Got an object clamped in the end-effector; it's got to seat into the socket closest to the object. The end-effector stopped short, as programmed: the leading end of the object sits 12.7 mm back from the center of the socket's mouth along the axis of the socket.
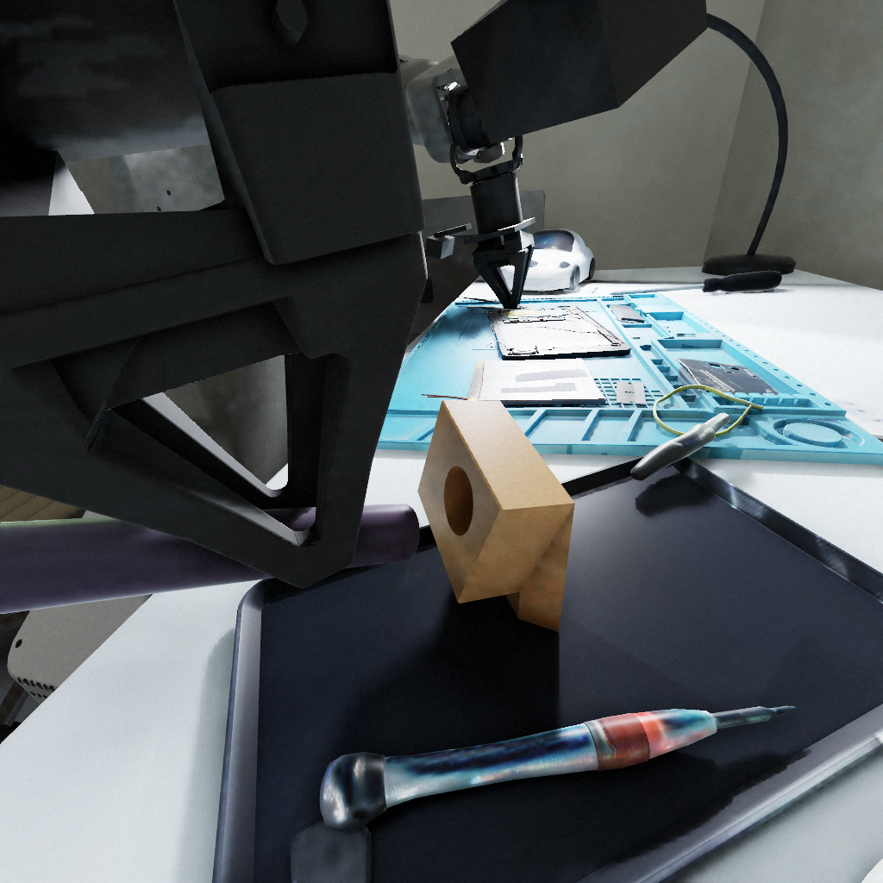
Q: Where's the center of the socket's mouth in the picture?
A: [457, 501]
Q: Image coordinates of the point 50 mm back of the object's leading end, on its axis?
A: [221, 549]
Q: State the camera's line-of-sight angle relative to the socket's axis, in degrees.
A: 66°
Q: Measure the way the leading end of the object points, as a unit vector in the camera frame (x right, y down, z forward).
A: [0.85, 0.04, 0.53]
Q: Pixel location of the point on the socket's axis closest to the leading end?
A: [417, 505]
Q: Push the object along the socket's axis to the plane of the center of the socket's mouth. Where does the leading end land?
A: [445, 527]
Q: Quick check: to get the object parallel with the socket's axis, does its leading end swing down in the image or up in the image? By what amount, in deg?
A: up, 1°
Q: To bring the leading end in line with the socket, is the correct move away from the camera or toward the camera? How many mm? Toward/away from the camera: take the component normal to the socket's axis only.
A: toward, 11.5 mm
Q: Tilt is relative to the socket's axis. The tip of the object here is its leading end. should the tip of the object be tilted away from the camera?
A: no
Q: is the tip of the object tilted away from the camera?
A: yes
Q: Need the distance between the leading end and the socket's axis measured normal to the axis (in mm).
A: 13.7 mm
